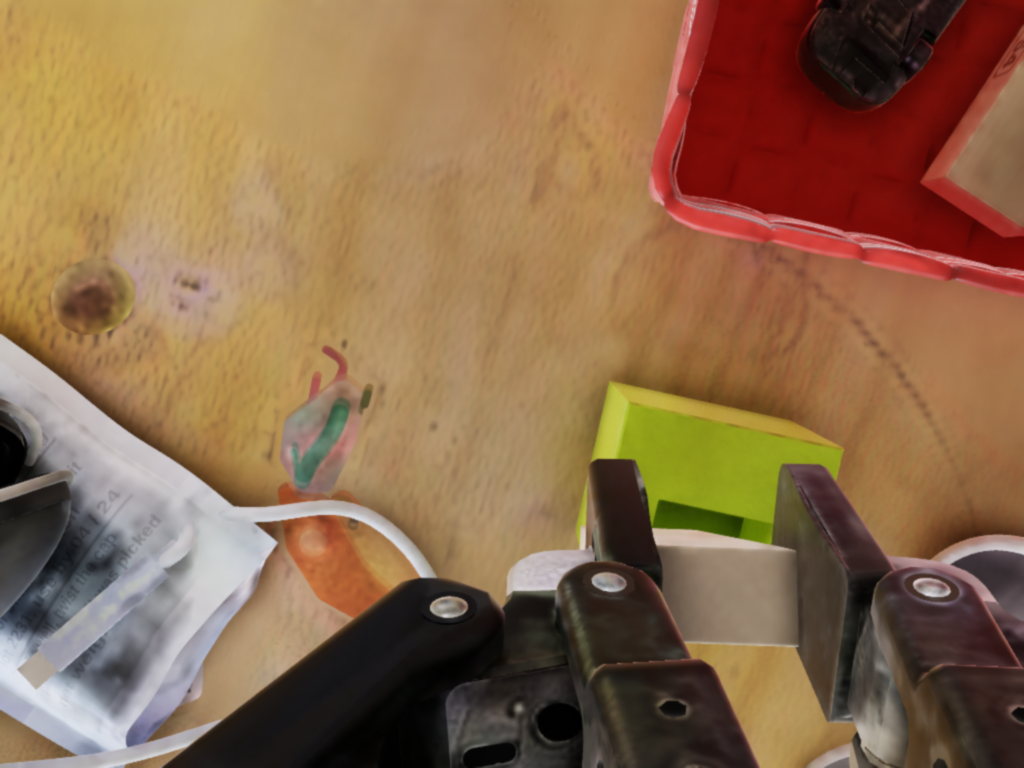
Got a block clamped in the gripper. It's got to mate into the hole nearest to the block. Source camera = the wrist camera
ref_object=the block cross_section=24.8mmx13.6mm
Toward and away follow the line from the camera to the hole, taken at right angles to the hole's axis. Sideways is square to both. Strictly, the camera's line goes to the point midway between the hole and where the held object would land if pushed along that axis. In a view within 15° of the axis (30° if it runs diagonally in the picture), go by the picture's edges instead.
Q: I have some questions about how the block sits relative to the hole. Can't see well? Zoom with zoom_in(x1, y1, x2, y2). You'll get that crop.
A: zoom_in(450, 348, 870, 768)
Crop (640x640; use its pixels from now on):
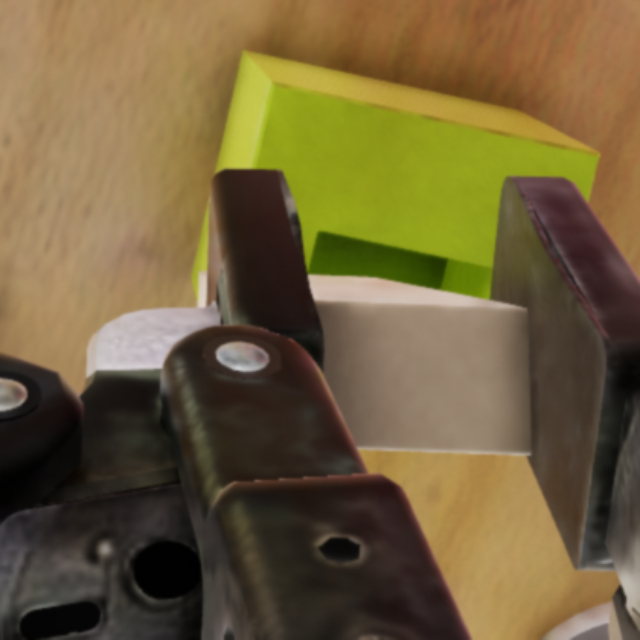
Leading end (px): [286, 323]
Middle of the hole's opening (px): [396, 301]
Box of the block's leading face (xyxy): [195, 270, 376, 376]
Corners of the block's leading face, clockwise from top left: [198, 270], [376, 277], [374, 376], [195, 370]
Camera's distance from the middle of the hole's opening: 24.2 cm
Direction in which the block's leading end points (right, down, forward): [-0.04, 0.09, 0.99]
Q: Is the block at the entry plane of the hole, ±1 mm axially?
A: No
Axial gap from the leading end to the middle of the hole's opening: 6 mm
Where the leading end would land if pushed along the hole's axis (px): [281, 312]
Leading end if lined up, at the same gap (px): [403, 311]
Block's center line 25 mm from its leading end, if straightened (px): [309, 376]
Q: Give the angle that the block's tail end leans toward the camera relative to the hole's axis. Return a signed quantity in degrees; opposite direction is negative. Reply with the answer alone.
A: +8
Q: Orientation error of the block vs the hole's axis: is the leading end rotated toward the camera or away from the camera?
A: Away
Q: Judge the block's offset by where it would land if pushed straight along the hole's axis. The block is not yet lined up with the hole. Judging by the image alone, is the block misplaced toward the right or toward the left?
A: Toward the left
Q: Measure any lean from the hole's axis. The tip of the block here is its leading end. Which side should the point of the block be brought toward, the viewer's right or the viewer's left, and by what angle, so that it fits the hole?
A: The viewer's right, 7°
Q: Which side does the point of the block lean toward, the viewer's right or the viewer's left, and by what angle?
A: The viewer's left, 7°
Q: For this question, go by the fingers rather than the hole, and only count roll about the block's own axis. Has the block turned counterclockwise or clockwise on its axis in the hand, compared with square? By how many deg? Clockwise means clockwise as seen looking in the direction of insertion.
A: 1° clockwise
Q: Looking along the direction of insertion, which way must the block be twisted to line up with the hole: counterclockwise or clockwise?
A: clockwise
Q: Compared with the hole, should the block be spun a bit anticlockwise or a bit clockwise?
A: clockwise
